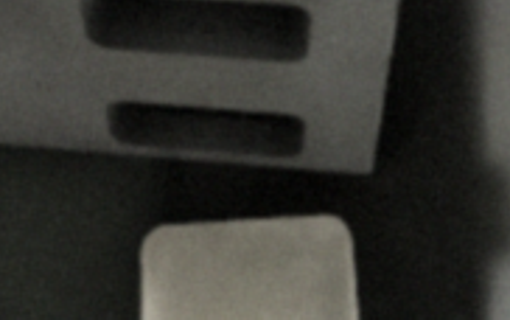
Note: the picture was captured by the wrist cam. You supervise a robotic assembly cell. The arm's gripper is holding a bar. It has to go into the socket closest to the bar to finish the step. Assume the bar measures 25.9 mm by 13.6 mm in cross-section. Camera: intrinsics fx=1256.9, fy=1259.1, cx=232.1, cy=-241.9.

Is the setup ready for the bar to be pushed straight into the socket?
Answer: No. Swing the bar's back end 8.6 deg left and 8.6 deg towards the camera, pivoting on its leading end. Twist it 5.1 deg clockwise, as seen from its back end. Move the bar 6.6 mm left and 3.4 mm away from the camera. Then slide it straight in.
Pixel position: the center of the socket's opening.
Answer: [205, 130]
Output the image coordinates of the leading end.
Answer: [247, 225]
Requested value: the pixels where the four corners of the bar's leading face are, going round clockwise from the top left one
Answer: [141, 223], [342, 208], [346, 227], [158, 241]
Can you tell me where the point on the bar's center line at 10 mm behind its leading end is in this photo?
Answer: [252, 312]
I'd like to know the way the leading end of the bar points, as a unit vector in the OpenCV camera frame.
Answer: [-0.05, -0.86, 0.51]
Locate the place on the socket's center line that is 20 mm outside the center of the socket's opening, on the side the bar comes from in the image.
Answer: [188, 284]
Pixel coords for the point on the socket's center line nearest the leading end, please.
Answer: [194, 229]
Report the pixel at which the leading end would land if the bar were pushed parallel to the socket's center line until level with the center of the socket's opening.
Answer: [256, 125]
